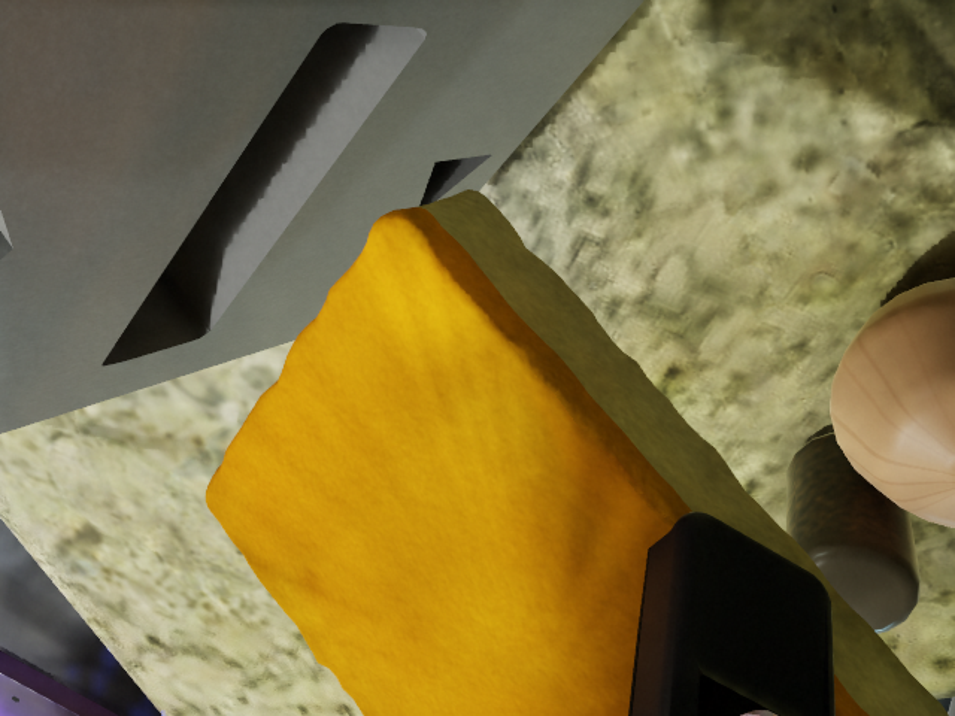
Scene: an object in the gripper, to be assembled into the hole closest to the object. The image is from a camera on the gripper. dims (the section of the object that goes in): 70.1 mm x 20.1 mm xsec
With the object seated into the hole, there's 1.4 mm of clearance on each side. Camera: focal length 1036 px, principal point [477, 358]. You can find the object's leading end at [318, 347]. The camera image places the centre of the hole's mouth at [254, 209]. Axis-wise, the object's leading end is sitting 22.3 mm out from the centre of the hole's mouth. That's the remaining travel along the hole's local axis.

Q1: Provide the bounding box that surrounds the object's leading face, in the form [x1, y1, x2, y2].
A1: [202, 184, 466, 477]

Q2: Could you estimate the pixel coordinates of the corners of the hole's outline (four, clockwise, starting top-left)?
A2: [326, 22], [433, 27], [205, 338], [99, 368]

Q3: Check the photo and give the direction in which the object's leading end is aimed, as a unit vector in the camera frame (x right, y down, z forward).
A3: [-0.64, -0.75, 0.19]

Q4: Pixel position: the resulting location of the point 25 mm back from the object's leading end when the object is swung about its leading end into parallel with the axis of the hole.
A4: [417, 480]

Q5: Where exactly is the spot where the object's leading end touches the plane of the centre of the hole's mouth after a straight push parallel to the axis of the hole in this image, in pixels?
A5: [234, 234]

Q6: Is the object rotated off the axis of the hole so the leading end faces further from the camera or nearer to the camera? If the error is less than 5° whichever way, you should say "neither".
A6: neither

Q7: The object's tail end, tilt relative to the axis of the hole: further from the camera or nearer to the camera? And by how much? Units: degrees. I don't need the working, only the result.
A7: 1° nearer

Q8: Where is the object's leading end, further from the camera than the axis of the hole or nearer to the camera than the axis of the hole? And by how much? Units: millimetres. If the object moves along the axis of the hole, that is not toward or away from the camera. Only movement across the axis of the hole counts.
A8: 2.9 mm further

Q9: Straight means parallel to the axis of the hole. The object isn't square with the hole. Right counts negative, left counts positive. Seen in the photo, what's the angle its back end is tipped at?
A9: -2°

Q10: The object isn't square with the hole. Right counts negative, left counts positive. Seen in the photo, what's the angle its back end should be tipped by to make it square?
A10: 2°

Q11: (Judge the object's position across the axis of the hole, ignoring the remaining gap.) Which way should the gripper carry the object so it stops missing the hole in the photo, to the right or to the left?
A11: It should carry it to the right.

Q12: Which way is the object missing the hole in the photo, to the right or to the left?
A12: It's missing it to the left.
